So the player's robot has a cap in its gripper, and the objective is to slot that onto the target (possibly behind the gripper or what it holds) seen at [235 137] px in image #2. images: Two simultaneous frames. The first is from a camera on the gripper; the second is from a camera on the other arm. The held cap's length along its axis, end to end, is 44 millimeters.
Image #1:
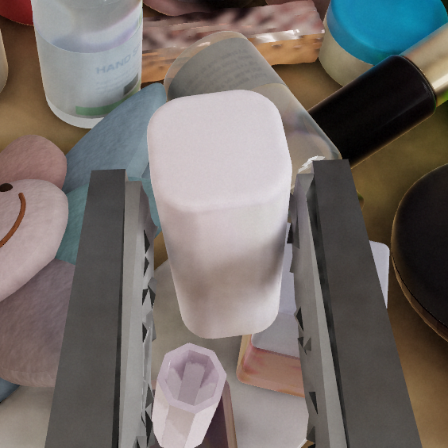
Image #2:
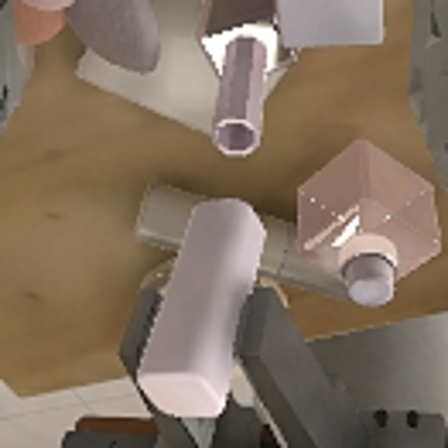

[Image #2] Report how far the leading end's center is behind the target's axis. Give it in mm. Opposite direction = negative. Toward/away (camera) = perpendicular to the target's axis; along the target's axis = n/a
-5

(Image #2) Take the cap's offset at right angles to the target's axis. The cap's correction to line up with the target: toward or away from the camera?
Away

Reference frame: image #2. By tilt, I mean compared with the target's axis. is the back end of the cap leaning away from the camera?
yes

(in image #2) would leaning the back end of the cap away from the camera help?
no

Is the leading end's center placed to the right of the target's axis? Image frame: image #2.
Yes

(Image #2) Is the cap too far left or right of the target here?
right

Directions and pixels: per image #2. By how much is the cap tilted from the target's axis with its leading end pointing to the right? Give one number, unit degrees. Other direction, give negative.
7

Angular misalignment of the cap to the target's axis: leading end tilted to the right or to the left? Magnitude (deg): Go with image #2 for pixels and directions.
7 degrees right
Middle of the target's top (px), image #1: (192, 377)
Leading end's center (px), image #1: (226, 290)
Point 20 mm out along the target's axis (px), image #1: (200, 345)
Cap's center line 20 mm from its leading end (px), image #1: (223, 235)
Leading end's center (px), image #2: (229, 221)
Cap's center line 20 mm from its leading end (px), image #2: (208, 293)
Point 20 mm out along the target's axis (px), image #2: (228, 190)
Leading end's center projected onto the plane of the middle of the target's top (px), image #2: (241, 124)
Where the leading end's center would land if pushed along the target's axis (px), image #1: (206, 356)
